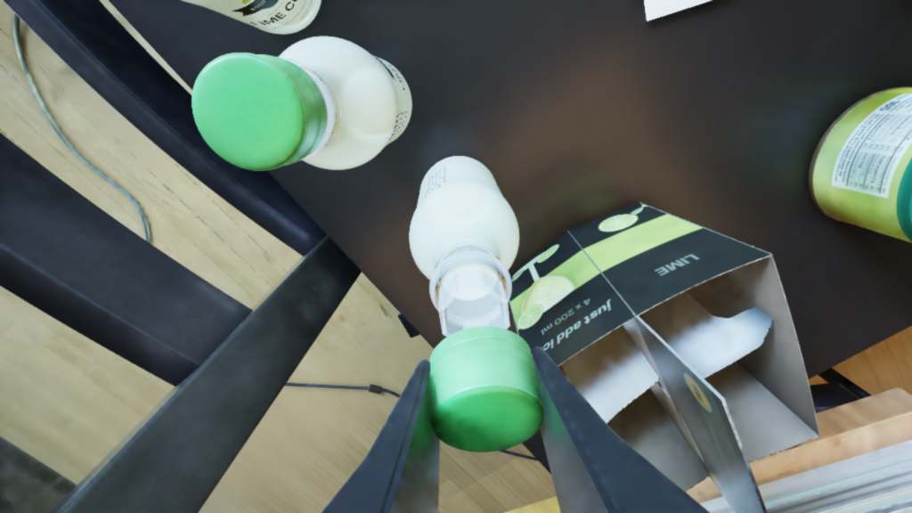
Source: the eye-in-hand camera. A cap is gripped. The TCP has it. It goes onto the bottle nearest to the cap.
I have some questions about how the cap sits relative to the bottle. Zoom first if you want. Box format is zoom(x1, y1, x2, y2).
zoom(360, 240, 600, 480)
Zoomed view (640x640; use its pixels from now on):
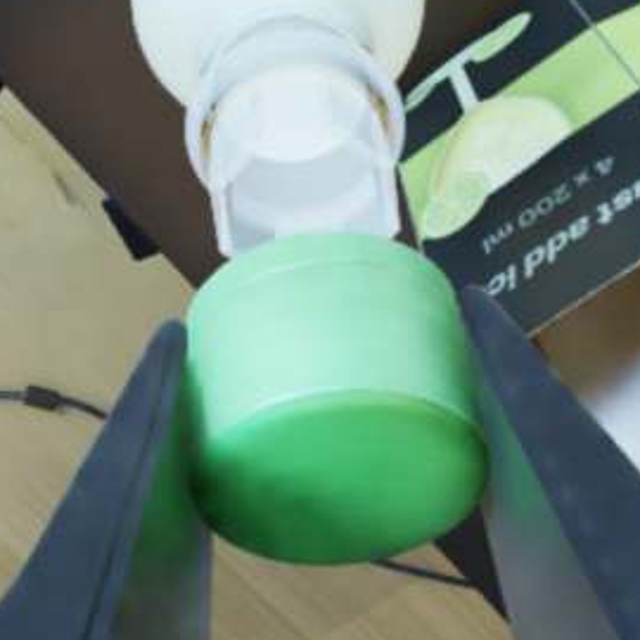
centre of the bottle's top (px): (305,208)
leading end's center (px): (321,327)
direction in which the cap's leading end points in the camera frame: [-0.05, -0.57, 0.82]
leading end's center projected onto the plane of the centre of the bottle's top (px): (311,245)
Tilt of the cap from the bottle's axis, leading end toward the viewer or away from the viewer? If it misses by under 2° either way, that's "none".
toward
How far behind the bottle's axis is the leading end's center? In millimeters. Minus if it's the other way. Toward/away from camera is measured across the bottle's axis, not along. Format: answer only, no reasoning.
+5
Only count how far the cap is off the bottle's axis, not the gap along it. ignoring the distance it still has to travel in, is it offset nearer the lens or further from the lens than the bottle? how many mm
further from the lens, 5 mm
